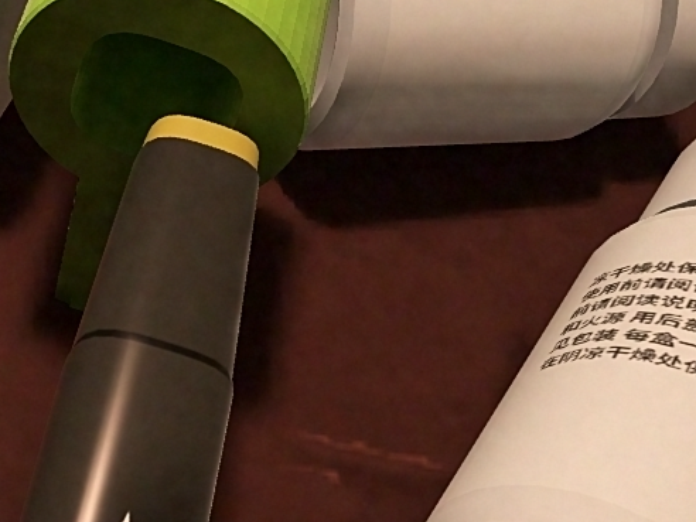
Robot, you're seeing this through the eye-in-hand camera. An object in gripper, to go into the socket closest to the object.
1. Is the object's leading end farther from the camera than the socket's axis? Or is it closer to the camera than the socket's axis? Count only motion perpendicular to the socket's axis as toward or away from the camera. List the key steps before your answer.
Leading end at (200, 152), socket at (154, 103)
Gap along the axis ≈ 1.9 mm
Pushed straight in, it lands at (203, 138)
Its miss has a component of 21.1 px farther from the camera
Scale that way ≈ 7.39 px/mm
Offset = 21.1 / 7.39 = 2.9 mm
=> Farther
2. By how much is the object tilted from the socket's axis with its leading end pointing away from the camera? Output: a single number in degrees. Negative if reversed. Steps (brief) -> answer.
If it were straight, the object would be seen about 47° from end-on
It's seen about 53° from end-on
Its rear end leans 53 - 47 = 6° farther from the camera, so its leading end points closer to the camera
=> -6
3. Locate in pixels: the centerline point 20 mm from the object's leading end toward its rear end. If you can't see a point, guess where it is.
(158, 328)
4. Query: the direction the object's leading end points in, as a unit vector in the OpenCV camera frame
[0.22, -0.85, 0.47]
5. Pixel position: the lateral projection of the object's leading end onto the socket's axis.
(150, 117)
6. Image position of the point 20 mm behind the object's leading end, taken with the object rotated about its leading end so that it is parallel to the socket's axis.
(159, 315)
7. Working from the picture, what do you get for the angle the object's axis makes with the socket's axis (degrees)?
6
